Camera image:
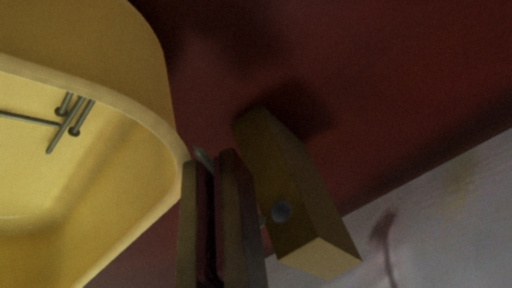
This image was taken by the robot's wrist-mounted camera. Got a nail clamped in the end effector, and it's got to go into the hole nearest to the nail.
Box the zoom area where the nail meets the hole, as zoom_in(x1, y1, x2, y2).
zoom_in(220, 180, 320, 280)
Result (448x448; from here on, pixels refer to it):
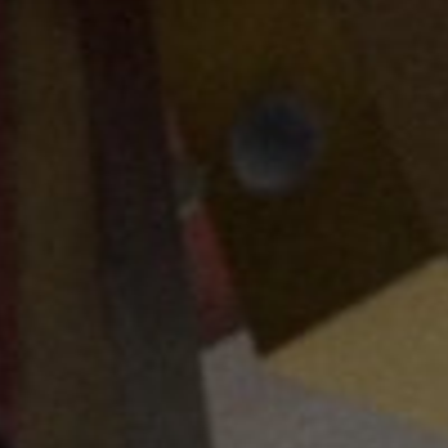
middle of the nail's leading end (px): [176, 186]
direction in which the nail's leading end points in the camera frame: [0.34, 0.53, 0.77]
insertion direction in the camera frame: [0.54, 0.41, 0.74]

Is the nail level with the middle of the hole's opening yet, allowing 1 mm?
no
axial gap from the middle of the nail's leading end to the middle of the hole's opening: 12.6 mm
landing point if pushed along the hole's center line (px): [244, 219]
